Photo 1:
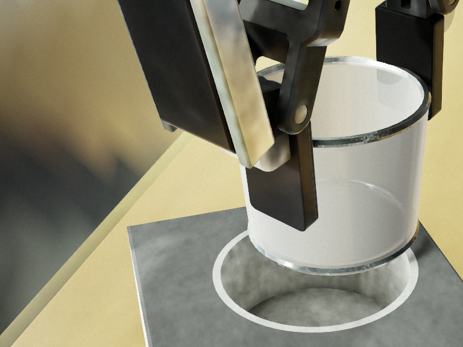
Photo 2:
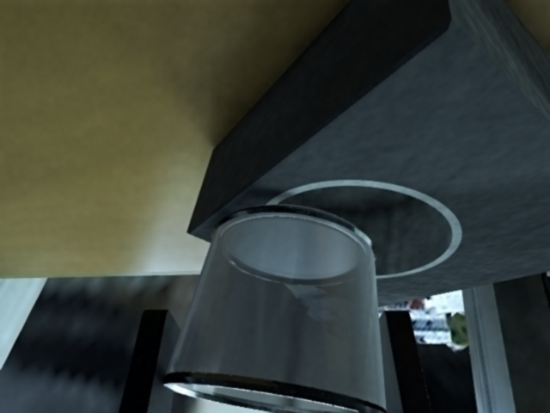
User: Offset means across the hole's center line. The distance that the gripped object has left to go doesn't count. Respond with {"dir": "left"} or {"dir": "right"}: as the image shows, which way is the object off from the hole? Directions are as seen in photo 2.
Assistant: {"dir": "left"}
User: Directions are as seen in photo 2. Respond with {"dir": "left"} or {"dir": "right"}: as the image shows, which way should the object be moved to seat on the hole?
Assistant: {"dir": "right"}
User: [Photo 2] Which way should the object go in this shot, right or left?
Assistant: It should go right.
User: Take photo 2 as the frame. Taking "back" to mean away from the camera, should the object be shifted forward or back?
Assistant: forward
